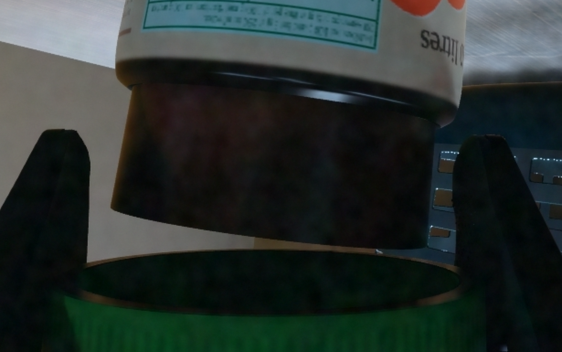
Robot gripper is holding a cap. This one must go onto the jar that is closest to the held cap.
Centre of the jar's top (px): (269, 224)
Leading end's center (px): (270, 272)
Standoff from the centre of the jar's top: 6 mm
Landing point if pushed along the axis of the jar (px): (275, 233)
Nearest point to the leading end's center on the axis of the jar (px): (265, 257)
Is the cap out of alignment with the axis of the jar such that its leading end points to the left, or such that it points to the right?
Left
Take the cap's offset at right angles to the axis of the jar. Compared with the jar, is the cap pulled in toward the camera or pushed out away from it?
Pulled in
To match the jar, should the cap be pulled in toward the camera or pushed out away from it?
Pushed out
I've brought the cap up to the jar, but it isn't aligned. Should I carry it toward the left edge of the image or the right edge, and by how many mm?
The left edge, 1 mm
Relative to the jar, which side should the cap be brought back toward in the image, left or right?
Left
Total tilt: 6°
